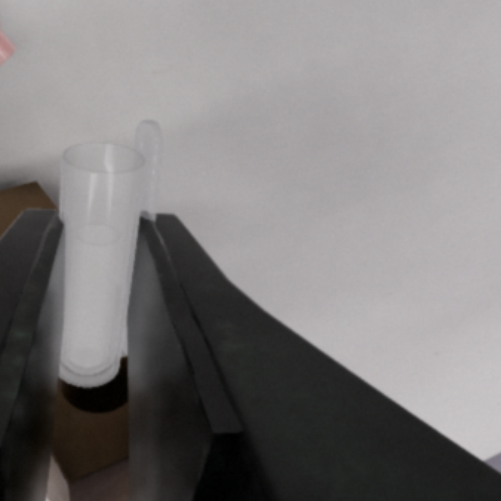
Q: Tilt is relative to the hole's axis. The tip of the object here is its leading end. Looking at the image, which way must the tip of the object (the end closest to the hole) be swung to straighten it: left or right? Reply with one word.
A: right

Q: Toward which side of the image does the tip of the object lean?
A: Left

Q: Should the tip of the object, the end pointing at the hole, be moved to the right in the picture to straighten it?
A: Yes

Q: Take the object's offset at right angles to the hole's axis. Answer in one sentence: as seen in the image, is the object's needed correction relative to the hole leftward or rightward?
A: Its needed correction is rightward.

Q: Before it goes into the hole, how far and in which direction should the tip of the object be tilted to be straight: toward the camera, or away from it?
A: 8° away from the camera

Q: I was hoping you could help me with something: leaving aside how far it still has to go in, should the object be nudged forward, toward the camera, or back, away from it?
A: back

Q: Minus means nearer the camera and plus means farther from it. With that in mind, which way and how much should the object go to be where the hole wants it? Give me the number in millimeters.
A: +2 mm

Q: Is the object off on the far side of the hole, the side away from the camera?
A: No
